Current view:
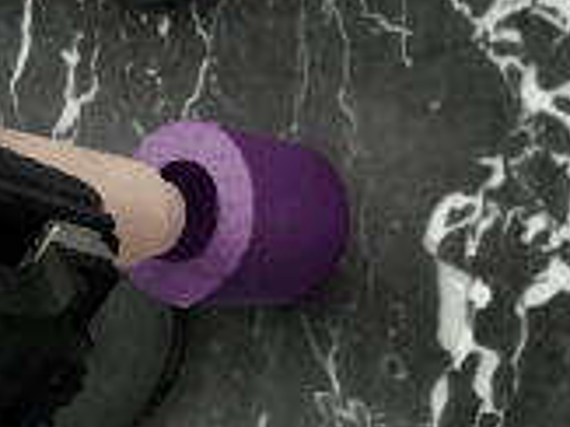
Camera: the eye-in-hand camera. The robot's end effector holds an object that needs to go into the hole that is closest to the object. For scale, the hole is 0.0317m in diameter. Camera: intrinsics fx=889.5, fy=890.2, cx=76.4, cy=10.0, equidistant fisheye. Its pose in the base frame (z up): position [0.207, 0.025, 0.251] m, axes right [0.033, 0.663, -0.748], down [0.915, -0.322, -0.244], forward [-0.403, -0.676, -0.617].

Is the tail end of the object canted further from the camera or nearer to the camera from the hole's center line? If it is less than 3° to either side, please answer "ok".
ok
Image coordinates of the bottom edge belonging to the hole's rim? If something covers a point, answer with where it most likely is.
(171, 263)
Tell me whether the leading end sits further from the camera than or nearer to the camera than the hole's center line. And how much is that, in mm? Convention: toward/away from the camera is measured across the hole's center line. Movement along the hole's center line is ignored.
Further, 0.3 mm
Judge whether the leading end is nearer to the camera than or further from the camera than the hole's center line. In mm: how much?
Further, 0.3 mm
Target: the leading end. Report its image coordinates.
(159, 217)
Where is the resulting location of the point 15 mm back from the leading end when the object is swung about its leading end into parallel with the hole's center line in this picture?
(123, 213)
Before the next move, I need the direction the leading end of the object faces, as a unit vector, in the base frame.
[0.02, -0.01, -1.00]
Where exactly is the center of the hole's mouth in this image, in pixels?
(178, 211)
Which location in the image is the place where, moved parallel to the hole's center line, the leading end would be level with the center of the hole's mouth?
(176, 219)
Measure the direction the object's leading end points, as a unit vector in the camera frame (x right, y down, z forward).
[0.74, 0.26, 0.61]
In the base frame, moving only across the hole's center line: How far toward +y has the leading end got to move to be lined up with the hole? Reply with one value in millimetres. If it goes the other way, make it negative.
1.0
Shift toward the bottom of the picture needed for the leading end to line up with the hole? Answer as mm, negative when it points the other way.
-2.6
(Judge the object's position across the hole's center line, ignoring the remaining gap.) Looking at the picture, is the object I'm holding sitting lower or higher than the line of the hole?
lower
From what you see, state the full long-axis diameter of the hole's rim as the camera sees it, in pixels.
105 px
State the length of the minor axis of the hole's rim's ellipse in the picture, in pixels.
77 px
